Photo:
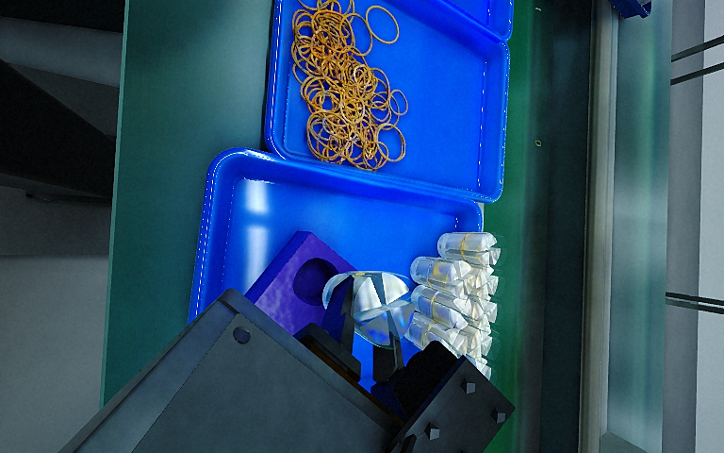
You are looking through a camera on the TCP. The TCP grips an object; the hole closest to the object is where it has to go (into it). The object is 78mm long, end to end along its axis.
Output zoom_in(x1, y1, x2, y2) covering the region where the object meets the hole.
zoom_in(270, 210, 440, 380)
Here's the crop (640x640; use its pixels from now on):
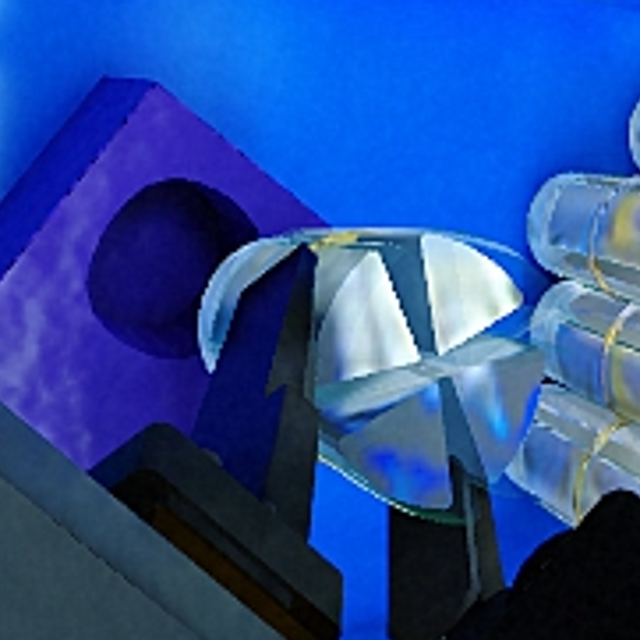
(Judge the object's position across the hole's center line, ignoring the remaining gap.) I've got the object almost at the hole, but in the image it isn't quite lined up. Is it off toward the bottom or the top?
bottom
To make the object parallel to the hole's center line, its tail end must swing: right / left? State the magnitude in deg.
right, 1 degree
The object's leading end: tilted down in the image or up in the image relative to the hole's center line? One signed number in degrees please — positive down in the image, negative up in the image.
+8
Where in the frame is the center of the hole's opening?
[178, 269]
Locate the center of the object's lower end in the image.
[274, 320]
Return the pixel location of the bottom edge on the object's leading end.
[278, 404]
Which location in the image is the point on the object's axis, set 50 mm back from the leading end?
[380, 351]
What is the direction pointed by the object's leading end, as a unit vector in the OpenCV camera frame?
[-0.44, 0.13, 0.89]
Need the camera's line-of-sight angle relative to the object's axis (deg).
23 degrees
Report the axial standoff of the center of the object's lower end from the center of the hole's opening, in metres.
0.0187 m
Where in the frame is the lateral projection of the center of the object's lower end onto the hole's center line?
[204, 286]
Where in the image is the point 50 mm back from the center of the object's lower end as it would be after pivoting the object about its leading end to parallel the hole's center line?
[385, 390]
